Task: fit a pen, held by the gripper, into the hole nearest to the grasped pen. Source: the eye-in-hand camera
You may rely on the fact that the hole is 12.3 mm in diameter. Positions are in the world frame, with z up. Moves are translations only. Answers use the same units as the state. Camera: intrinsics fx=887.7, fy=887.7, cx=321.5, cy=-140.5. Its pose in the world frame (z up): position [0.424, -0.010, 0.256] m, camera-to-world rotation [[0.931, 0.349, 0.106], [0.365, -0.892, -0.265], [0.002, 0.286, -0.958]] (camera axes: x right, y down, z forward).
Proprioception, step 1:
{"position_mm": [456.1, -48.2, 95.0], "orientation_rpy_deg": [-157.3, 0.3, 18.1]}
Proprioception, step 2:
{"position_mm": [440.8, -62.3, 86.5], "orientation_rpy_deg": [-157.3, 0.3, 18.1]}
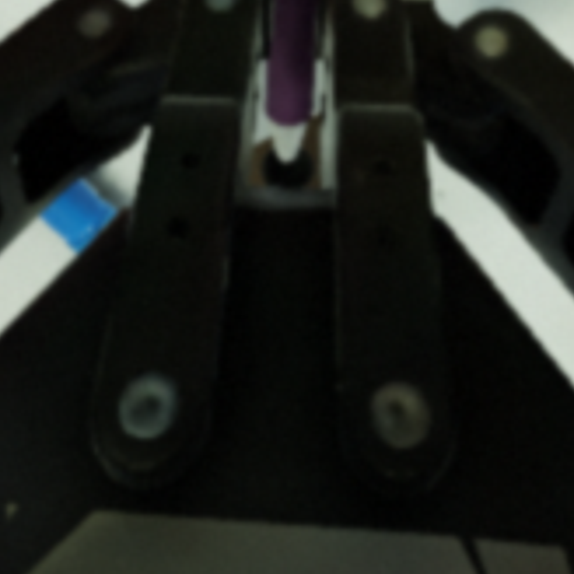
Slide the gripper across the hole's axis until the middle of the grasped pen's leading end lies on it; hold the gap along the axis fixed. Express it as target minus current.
[-0.4, 2.2, -4.7]
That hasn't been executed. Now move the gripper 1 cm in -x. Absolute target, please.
[430.8, -62.3, 86.5]
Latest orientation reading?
[-157.3, 0.3, 18.1]
